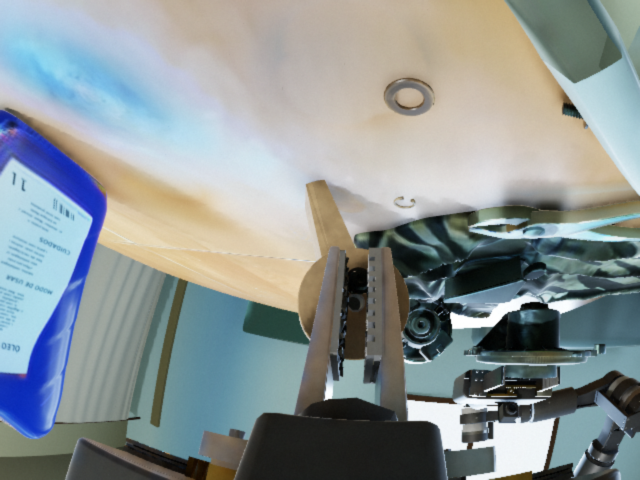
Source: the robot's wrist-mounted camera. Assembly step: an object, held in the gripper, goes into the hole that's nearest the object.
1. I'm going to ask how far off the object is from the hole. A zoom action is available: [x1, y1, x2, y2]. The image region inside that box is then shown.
[310, 250, 410, 350]
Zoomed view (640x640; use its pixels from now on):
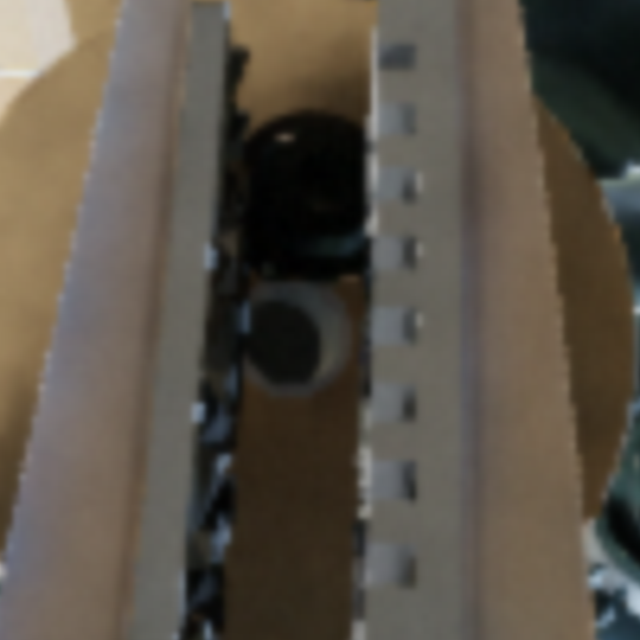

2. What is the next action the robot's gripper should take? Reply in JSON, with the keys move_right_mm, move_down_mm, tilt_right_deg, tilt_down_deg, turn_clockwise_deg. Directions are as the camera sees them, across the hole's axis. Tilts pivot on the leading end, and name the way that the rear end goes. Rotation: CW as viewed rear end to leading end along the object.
{"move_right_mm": 3.6, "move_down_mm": 3.0, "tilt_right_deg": -5, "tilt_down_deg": 9, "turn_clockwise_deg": 0}

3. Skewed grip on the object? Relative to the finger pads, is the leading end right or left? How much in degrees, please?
14° left
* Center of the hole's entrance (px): [291, 335]
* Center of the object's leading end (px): [277, 248]
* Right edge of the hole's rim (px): [341, 335]
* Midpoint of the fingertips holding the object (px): [318, 128]
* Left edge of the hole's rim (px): [241, 336]
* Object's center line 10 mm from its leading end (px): [321, 189]
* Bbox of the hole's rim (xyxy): [241, 286, 340, 385]
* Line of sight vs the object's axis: 24°
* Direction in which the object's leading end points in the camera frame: [-0.14, 0.46, 0.87]

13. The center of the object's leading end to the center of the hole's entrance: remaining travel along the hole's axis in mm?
Unclear when looking along the axis: roughly 14 to 28 mm. A side view would settle it.
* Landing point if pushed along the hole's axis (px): [237, 291]
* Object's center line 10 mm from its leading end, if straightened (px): [306, 217]
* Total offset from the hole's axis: 4.7 mm
